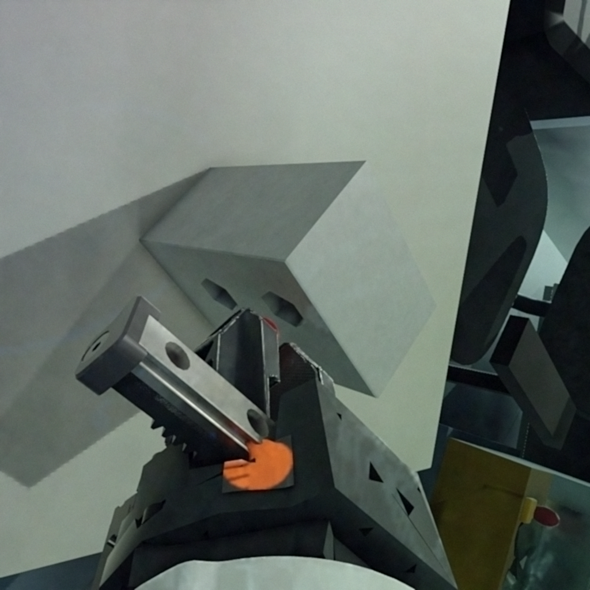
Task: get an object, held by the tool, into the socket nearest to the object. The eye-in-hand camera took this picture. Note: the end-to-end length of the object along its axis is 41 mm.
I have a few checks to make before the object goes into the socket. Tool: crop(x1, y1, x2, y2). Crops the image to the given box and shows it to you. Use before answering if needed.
crop(210, 250, 310, 350)
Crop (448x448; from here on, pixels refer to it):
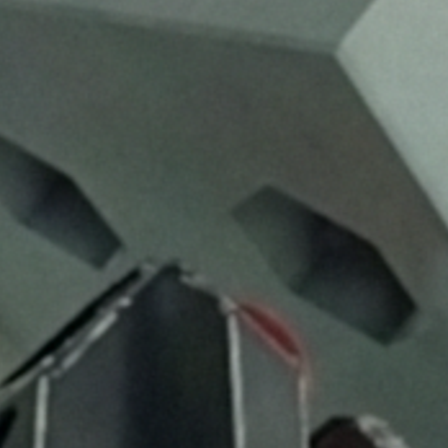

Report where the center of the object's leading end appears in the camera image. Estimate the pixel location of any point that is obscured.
(275, 319)

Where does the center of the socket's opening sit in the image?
(328, 267)

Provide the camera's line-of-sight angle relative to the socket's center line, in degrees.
69

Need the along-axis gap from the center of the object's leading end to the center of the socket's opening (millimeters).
7.5

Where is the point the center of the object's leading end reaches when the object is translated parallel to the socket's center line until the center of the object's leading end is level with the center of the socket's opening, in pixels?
(332, 246)

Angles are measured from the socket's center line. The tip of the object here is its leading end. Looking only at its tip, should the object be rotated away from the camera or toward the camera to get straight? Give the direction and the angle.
Away from the camera, 9°

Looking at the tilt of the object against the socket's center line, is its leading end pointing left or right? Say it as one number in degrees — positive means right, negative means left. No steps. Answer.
1

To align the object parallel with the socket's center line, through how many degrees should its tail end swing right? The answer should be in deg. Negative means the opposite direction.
1

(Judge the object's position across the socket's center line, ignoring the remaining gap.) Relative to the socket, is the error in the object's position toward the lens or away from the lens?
Toward the lens

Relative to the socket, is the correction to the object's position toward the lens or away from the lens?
Away from the lens
